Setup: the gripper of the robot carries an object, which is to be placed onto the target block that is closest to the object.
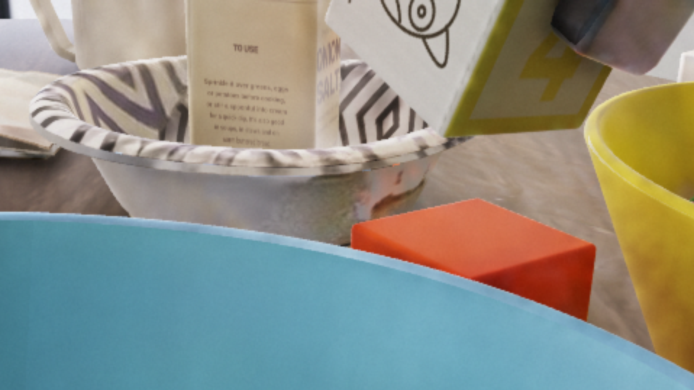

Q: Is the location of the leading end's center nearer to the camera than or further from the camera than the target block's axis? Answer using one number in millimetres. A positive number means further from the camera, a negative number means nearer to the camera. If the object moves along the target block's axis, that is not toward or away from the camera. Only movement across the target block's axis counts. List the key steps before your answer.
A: Leading end at (453, 78), target block at (474, 233)
Gap along the axis ≈ 25.1 mm
Pushed straight on, it lands at (442, 236)
Its miss has a component of 5.6 px nearer to the camera
Scale that way ≈ 2.16 px/mm
Offset = 5.6 / 2.16 = 2.6 mm
So: -2.6
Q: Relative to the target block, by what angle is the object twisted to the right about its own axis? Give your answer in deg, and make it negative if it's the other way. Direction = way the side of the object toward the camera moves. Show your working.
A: Across its leading end, its midline runs from (397, 25) to (516, 136)
Matched to the target block, that would run from (399, 25) to (514, 136)
So it's rolled about 2° to the right
So: 2
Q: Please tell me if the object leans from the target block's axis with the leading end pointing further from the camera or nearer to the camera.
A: Further
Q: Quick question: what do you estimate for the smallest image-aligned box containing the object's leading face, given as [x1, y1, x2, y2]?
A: [319, 22, 581, 141]
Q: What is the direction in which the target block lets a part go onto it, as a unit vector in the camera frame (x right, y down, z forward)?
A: [-0.07, 0.93, 0.37]
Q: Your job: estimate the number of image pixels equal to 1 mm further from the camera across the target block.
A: 2.1
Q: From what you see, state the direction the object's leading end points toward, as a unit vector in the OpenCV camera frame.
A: [-0.38, 0.75, 0.53]
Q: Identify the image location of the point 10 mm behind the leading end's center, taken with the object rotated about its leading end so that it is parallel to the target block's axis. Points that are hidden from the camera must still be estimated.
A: (458, 9)
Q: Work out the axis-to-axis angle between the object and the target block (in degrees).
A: 23°
